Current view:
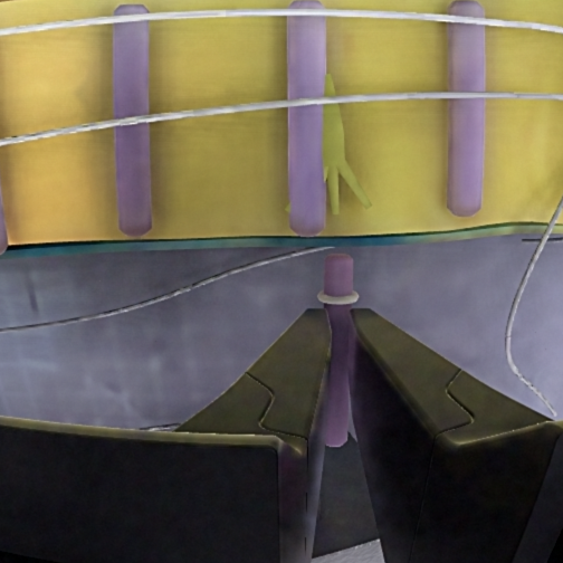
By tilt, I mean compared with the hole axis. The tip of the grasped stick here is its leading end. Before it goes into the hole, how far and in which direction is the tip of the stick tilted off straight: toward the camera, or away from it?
8° toward the camera

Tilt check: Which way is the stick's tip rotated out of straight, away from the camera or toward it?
The tip is rotated 8° toward the camera.

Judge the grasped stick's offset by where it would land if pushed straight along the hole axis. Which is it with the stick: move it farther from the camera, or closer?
Move it closer to the camera, 2.5 mm.

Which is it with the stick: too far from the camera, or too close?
Too far from the camera, 2.5 mm.

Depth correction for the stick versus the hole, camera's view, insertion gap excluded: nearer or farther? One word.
nearer

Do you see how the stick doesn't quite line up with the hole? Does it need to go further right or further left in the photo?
It needs to go further left.

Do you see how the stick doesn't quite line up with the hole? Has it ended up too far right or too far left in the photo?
It's ended up too far right.
